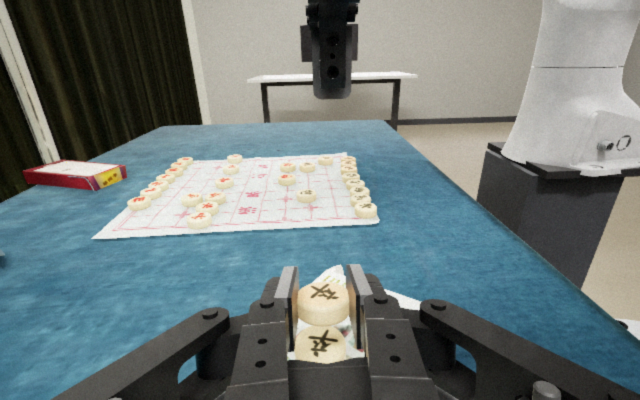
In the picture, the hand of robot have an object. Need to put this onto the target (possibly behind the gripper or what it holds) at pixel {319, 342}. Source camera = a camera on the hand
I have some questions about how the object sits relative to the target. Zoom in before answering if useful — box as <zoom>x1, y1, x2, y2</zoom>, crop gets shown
<zoom>270, 270, 390, 390</zoom>
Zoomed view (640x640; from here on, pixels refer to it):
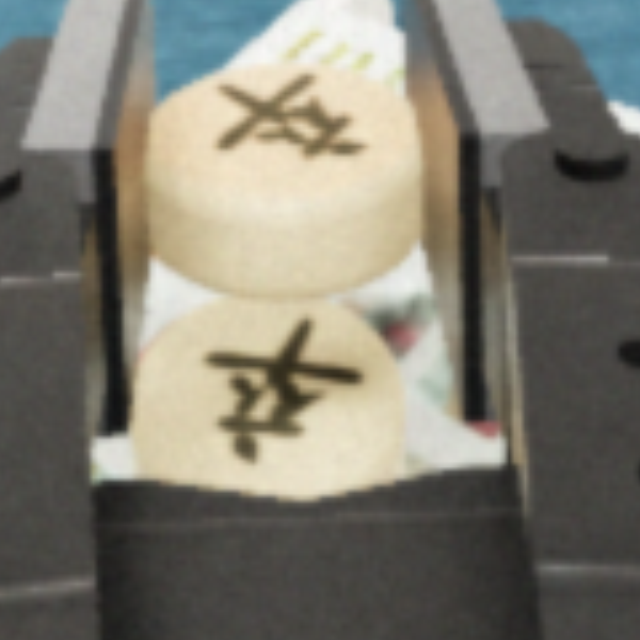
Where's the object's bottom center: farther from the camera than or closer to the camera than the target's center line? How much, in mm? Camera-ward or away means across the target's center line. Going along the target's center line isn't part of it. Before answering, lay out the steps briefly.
Bottom at (285, 224), target at (266, 385)
Gap along the axis ≈ 17.2 mm
Pushed straight on, it lands at (289, 366)
Its miss has a component of 19.0 px farther from the camera
Scale that way ≈ 8.8 px/mm
Offset = 19.0 / 8.8 = 2.2 mm
=> farther, 2.2 mm
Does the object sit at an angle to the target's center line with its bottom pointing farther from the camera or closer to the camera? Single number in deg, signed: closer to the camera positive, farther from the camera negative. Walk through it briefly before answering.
If it were straight, the object would be seen about 46° from end-on
It's seen about 58° from end-on
Its rear end leans 58 - 46 = 12° farther from the camera, so its bottom points closer to the camera
=> +12
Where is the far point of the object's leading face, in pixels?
(282, 149)
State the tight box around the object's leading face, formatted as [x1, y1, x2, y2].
[143, 149, 429, 311]
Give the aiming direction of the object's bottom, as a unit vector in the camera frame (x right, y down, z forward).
[0.03, 0.97, 0.22]
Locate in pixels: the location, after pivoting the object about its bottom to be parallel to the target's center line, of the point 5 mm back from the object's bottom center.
(284, 180)
